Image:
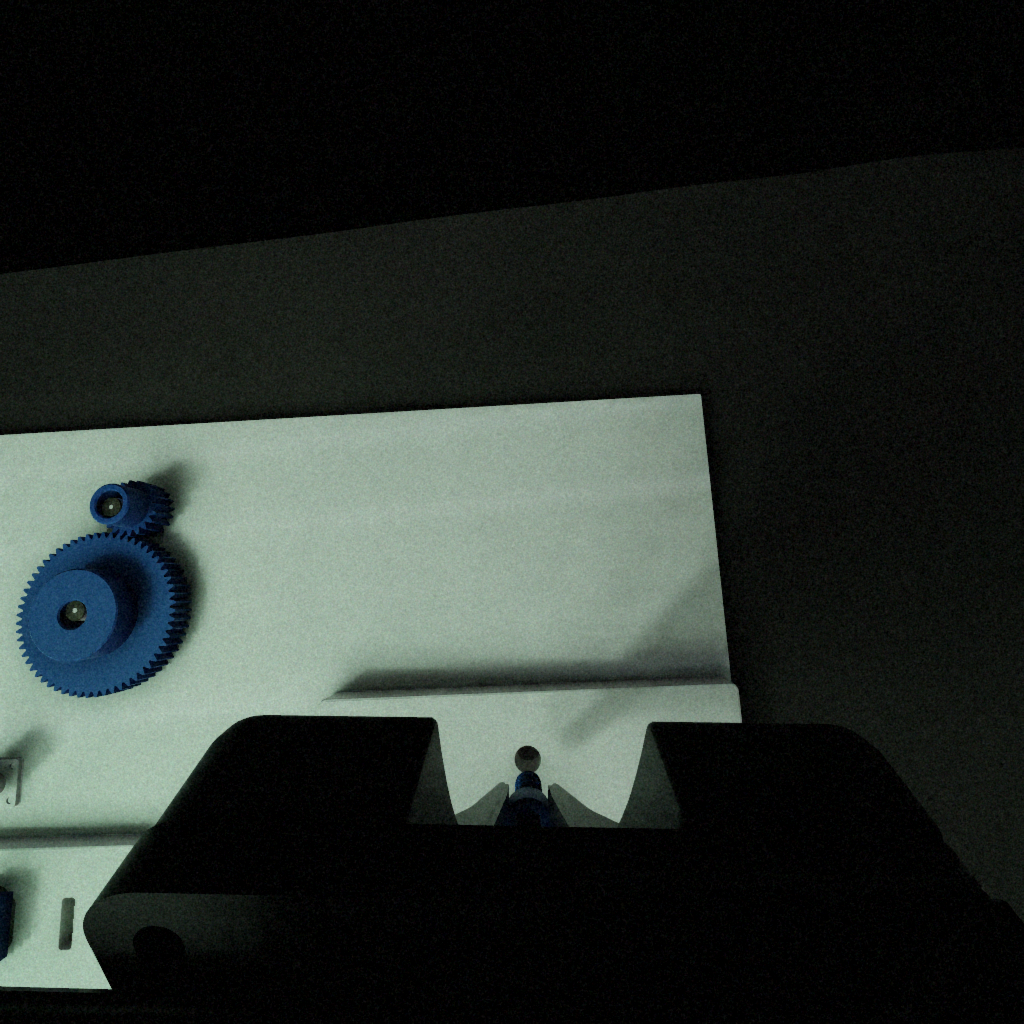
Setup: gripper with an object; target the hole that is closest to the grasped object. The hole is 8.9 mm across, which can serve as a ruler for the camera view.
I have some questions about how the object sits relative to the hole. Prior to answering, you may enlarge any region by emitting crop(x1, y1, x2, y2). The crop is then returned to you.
crop(480, 720, 610, 850)
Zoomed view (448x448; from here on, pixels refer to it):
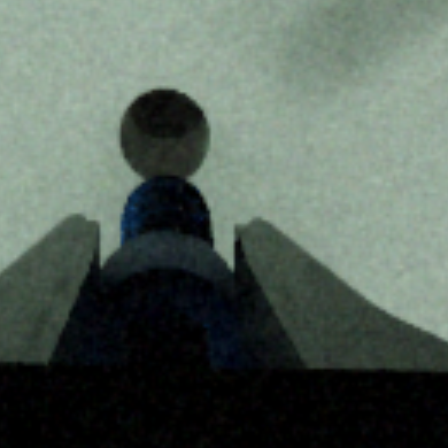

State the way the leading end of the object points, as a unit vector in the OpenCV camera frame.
[0.04, 0.15, 0.99]

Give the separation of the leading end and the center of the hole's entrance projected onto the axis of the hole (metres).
0.0176

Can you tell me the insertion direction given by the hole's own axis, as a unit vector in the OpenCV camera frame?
[0.04, 0.15, 0.99]

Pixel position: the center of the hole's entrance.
(164, 135)

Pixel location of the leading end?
(166, 220)

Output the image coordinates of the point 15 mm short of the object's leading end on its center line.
(164, 285)

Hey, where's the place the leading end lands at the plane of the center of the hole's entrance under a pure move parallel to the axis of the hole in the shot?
(168, 158)

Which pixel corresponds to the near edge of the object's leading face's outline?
(167, 172)

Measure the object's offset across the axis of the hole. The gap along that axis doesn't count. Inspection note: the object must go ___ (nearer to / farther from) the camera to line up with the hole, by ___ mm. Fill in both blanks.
Nearer to, 2.1 mm

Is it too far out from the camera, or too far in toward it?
Too far out from the camera, 2.1 mm.
